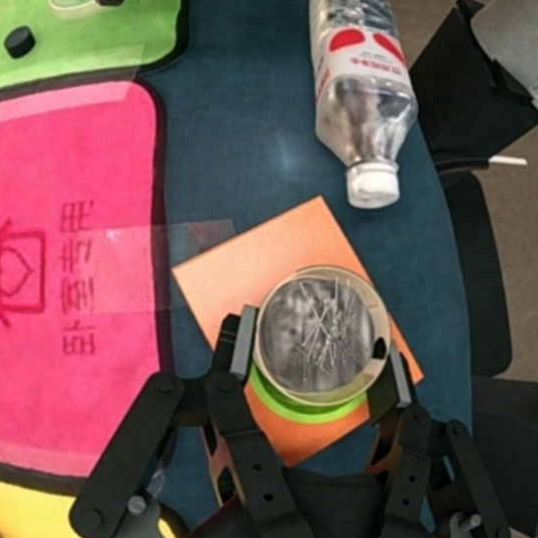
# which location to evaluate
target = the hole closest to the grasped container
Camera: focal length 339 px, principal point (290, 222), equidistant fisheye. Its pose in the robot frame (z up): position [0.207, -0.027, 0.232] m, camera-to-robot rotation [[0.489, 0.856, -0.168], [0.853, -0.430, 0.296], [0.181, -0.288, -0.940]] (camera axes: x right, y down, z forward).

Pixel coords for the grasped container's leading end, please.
(311, 335)
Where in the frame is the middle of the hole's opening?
(317, 355)
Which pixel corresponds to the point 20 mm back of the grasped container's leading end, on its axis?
(323, 336)
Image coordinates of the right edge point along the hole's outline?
(375, 351)
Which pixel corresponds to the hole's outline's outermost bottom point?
(317, 414)
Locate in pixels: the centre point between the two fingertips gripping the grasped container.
(315, 340)
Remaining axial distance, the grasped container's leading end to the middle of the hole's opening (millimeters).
5 mm
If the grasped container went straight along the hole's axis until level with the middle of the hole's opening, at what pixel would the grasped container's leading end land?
(308, 335)
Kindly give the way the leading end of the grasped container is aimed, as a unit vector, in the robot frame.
[0.00, -0.04, -1.00]
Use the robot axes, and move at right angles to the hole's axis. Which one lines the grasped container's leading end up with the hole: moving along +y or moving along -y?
-y
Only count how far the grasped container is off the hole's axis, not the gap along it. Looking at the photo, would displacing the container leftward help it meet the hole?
No
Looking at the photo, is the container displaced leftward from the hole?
Yes
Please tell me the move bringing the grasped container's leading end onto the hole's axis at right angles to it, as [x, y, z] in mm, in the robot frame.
[11.0, -1.1, 0.0]
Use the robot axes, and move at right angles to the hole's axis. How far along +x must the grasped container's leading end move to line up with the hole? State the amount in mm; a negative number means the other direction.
11
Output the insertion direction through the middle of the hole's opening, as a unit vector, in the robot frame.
[0.00, 0.00, -1.00]
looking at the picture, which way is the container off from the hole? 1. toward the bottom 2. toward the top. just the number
2
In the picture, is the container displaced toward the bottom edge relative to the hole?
No
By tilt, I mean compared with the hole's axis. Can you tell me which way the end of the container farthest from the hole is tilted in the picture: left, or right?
Right
